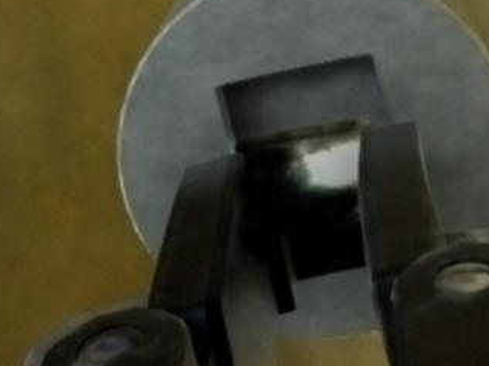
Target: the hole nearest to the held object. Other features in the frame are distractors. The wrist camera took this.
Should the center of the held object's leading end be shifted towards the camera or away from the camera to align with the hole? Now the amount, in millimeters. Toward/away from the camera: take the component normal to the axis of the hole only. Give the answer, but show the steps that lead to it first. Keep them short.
Leading end at [322, 198], hole at [317, 158]
Gap along the axis ≈ 14.1 mm
Pushed straight in, it lands at [321, 156]
Its miss has a component of 2.1 px towards the camera
Scale that way ≈ 6.96 px/mm
Offset = 2.1 / 6.96 = 0.3 mm
Answer: Away, 0.3 mm
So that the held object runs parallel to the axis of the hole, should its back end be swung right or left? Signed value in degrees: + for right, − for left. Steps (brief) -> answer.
Leading end at [322, 198]
10 mm back along its center line: [323, 248]
If it were straight, that would be at [322, 233]
The difference has a component of 1.3 px right
At about 8.74 px/mm, that's 1.3 / 8.74 = 0.1 mm
Its back end leans asin(0.1 / 10) = 1° that way, so its leading end points left
Answer: -1
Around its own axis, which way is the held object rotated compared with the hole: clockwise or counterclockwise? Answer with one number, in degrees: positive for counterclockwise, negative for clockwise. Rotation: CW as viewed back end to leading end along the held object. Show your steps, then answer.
Across its leading end, its midline runs from [252, 209] to [391, 186]
Matched to the hole, that would run from [253, 211] to [391, 184]
So it's rolled about 2° clockwise
Answer: -2
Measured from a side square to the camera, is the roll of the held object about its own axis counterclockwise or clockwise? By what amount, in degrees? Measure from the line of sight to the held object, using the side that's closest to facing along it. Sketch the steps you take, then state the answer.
Across its leading end, its midline runs from [252, 209] to [391, 186]
Square to the camera, that would run from [251, 200] to [392, 195]
So it's rolled about 9° counterclockwise
Answer: Counterclockwise, 9°
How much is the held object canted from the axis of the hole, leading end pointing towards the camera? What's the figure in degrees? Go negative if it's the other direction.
11
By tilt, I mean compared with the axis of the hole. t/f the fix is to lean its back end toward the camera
true
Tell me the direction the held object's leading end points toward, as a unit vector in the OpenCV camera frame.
[-0.02, -0.37, 0.93]
